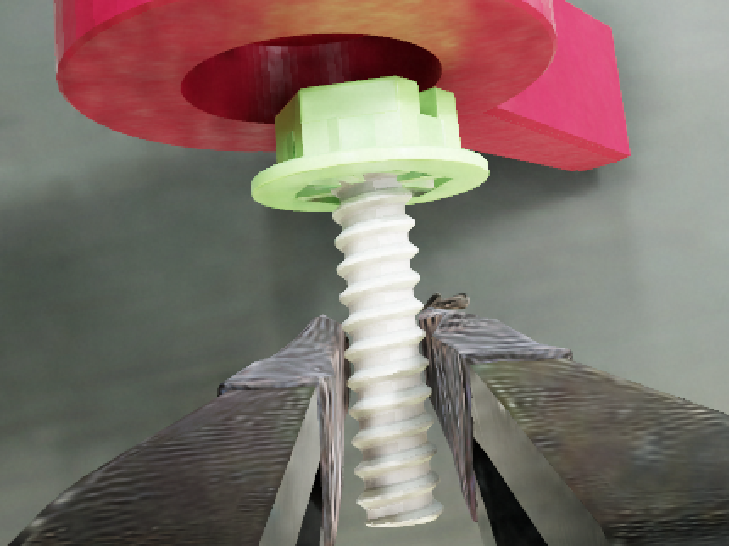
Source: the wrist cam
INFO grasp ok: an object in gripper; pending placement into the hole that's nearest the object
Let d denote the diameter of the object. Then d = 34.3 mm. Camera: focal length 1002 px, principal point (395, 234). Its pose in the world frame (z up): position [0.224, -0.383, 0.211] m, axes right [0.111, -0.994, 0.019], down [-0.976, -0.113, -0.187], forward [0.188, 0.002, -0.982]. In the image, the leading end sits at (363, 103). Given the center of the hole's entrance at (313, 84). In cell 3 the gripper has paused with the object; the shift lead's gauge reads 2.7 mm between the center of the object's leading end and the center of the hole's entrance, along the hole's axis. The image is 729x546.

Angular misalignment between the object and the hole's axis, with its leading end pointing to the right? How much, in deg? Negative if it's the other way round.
0.3
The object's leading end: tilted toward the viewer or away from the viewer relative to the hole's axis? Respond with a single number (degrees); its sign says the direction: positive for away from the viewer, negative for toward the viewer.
-1.8
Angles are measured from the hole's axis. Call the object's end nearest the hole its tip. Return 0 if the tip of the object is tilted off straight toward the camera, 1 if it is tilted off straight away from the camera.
0
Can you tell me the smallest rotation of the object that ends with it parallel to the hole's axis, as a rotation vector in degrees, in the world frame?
[0, 2, 0]
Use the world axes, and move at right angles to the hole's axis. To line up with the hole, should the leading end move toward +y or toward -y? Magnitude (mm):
6.8 mm +y
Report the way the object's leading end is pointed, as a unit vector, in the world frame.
[0.98, 0.20, 0.03]
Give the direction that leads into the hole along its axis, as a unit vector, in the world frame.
[0.98, 0.21, 0.00]
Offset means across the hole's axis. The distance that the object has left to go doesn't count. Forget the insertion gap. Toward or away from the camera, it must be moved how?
Toward the camera
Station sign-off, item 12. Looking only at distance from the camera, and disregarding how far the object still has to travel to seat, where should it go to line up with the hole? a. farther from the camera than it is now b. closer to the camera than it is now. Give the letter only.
b
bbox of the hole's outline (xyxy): [181, 33, 441, 124]
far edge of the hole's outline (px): (319, 122)
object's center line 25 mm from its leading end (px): (378, 272)
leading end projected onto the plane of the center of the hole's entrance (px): (361, 86)
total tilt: 1.8 deg
